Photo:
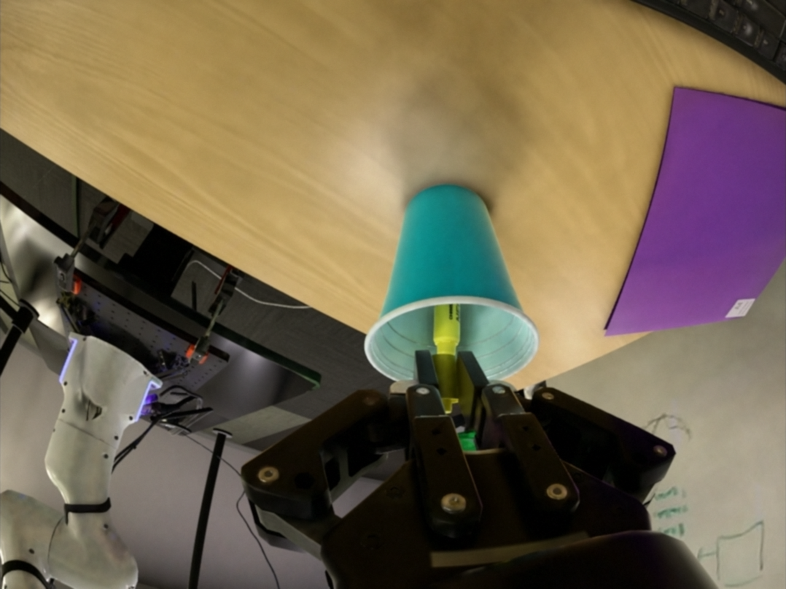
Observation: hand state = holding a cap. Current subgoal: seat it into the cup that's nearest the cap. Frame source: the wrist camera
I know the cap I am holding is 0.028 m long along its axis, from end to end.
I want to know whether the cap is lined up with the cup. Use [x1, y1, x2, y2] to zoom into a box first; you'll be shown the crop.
[260, 130, 610, 480]
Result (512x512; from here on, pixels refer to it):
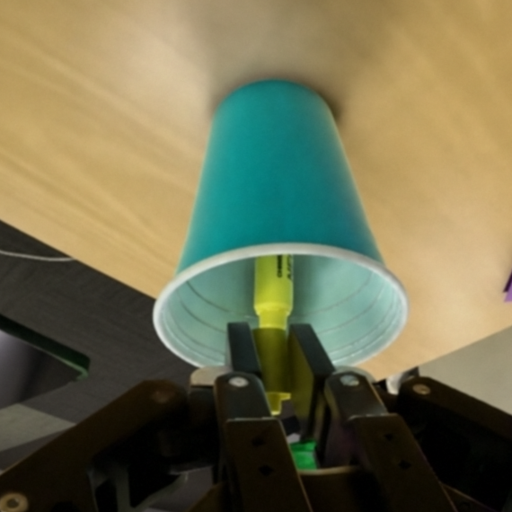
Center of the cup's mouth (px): (282, 330)
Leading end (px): (265, 333)
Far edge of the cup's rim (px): (281, 379)
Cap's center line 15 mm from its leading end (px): (266, 375)
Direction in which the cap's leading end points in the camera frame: [0.02, -0.90, 0.43]
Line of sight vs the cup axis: 61°
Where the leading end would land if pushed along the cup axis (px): (265, 314)
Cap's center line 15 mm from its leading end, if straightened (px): (265, 372)
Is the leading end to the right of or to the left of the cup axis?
Left
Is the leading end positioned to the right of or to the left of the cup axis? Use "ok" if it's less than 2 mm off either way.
Left
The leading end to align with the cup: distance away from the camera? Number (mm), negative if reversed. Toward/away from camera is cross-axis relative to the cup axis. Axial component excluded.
11.7
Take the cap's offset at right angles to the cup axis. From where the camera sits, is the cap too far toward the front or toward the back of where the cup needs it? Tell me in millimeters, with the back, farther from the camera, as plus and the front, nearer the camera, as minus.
-11.7 mm
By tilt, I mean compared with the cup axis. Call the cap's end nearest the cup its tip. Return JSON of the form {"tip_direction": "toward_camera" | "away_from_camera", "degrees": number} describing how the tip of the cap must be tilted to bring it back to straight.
{"tip_direction": "away_from_camera", "degrees": 14}
